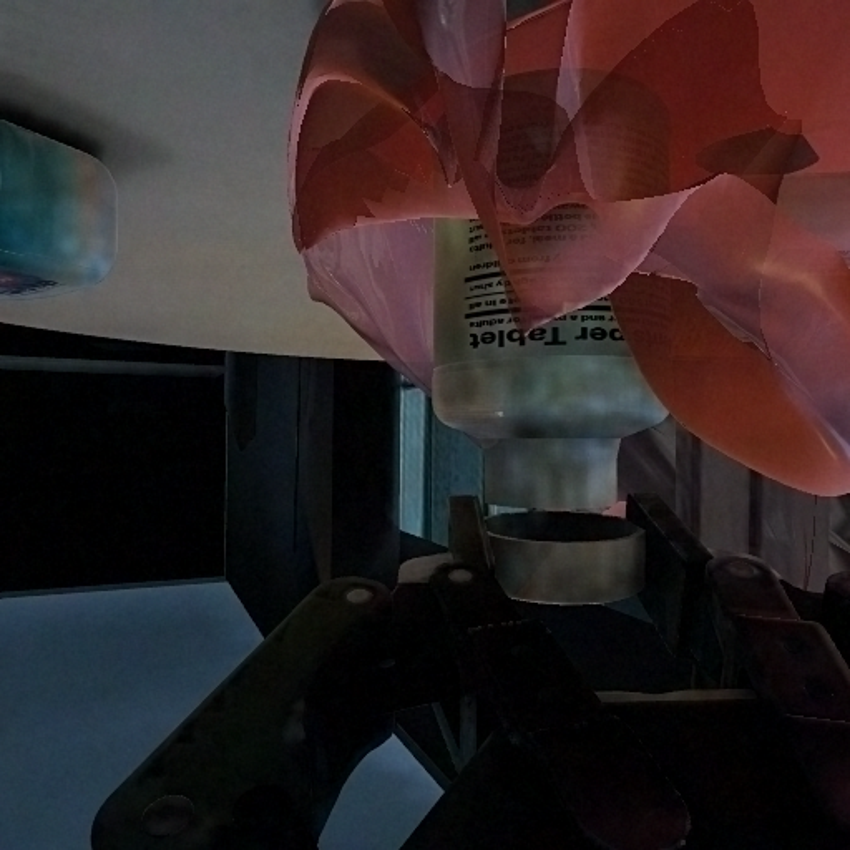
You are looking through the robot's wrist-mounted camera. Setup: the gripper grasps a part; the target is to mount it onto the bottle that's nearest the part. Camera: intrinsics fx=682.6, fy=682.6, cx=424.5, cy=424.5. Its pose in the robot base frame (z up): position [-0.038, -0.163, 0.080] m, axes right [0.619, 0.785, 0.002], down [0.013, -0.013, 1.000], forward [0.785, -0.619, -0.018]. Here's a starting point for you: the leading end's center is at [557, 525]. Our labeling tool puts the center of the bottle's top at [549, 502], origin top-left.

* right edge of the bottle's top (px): [617, 503]
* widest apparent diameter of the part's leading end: 172 px
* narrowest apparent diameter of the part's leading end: 33 px
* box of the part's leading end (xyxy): [473, 510, 645, 543]
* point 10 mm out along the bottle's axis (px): [549, 544]
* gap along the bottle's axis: 5 mm
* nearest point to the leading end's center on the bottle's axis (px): [549, 523]
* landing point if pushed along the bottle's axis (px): [557, 503]

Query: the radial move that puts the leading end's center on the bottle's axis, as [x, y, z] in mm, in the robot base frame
[1.5, -2.7, 0.0]

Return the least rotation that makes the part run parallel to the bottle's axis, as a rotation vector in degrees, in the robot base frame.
[-2, -3, 0]

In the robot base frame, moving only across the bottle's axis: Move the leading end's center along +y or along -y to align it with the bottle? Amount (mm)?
3 mm -y

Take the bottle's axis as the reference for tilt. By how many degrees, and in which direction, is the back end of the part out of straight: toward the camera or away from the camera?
4°, away from the camera

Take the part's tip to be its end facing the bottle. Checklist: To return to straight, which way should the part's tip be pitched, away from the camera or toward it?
The tip should be pitched 4° away from the camera.

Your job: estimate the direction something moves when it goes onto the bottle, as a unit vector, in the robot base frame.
[0.00, 0.00, -1.00]

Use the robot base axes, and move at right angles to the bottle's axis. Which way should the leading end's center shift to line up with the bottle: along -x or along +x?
+x

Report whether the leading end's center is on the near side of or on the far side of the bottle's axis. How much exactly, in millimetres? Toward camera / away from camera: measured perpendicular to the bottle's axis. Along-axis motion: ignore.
Hard to tell from this view: probably between 10 mm to the near side and 8 mm to the far side. I'd look again from closer, or from another side.

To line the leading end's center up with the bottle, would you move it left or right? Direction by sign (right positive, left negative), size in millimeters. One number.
-2

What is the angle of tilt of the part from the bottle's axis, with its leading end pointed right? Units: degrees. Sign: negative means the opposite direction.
0
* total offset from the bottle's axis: 3 mm
